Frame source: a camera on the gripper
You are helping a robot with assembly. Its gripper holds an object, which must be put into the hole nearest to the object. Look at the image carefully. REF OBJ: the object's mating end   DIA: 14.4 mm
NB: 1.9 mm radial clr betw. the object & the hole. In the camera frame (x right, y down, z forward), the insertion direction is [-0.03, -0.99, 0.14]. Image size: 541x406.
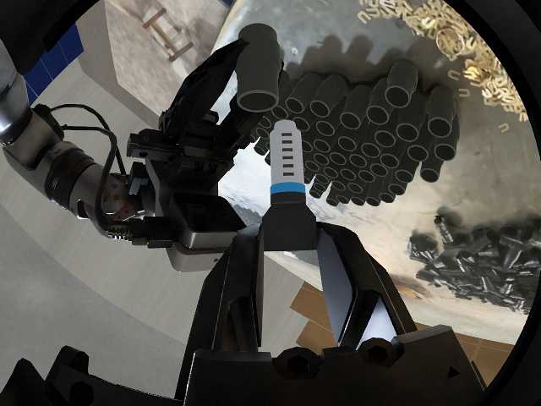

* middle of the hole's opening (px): (257, 102)
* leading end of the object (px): (285, 124)
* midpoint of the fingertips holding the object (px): (289, 227)
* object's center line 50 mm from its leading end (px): (289, 232)
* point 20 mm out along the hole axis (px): (258, 138)
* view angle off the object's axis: 62 degrees
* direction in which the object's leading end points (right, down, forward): [-0.02, -0.99, 0.16]
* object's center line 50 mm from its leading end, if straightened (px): (289, 232)
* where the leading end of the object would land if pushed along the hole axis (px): (283, 100)
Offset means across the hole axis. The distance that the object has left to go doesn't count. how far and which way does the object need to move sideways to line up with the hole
12.9 mm left
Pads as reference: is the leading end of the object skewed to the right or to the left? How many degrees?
0 degrees
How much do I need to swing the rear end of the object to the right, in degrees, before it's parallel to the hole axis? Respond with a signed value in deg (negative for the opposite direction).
0
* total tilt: 1 degree
